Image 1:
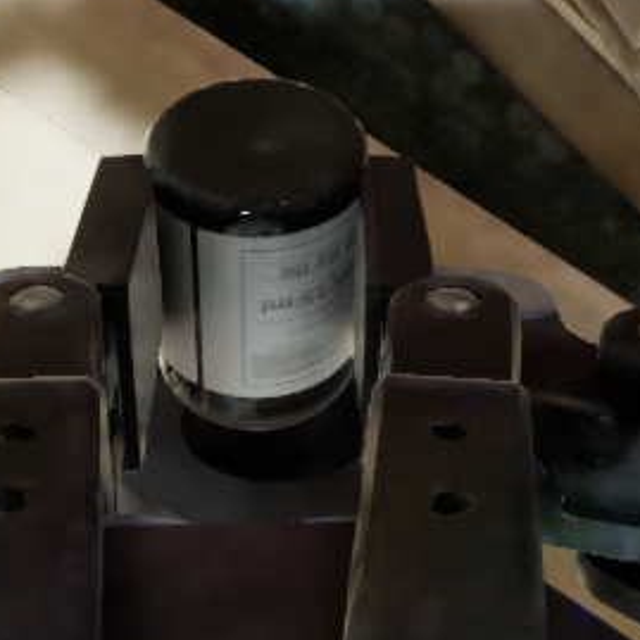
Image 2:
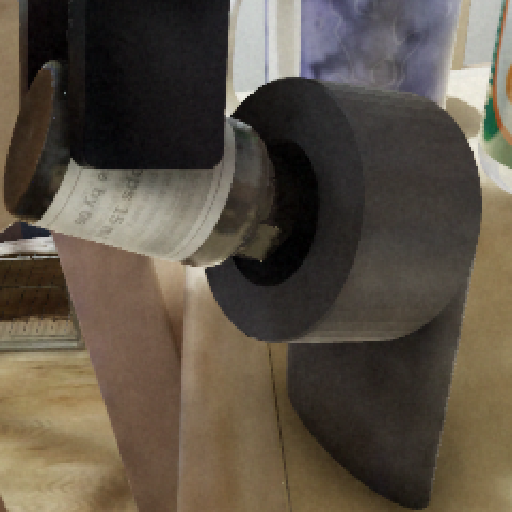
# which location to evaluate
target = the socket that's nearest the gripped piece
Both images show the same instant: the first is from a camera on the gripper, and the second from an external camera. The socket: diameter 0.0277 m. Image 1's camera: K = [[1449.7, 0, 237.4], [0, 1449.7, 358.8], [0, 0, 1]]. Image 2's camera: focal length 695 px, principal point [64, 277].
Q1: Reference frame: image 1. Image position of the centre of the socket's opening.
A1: [280, 418]
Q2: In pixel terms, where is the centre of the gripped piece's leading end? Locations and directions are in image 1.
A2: [256, 407]
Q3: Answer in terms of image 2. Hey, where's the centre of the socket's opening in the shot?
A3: [267, 211]
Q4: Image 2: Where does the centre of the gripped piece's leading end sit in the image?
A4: [266, 211]
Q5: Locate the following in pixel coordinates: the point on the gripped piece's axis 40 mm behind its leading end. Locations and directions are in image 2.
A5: [62, 147]
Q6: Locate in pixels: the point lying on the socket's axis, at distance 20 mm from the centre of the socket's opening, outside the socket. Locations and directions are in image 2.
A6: [171, 206]
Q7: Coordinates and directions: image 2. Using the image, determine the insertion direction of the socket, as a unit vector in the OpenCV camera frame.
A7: [0.94, 0.01, 0.35]
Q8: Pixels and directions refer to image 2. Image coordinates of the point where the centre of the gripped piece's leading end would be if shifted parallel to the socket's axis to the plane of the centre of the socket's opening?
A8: [277, 212]
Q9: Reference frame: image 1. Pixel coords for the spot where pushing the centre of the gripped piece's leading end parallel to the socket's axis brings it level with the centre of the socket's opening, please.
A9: [257, 420]
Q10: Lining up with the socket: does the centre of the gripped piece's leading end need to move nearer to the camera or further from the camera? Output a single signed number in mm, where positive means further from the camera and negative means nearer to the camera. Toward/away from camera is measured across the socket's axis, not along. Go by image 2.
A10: 3
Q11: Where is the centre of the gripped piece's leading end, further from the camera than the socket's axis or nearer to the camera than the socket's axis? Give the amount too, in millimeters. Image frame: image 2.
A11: Nearer, 3 mm
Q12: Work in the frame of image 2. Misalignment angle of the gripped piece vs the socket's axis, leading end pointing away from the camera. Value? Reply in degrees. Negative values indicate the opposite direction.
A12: -2.1
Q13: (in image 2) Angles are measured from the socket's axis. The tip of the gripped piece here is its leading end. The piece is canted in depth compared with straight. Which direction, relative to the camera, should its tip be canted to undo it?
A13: Away from the camera
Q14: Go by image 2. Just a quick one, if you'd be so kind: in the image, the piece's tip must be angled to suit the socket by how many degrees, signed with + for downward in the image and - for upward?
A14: -12.0°
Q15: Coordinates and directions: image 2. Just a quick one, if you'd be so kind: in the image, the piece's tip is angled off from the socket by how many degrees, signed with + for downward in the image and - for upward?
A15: +12.0°
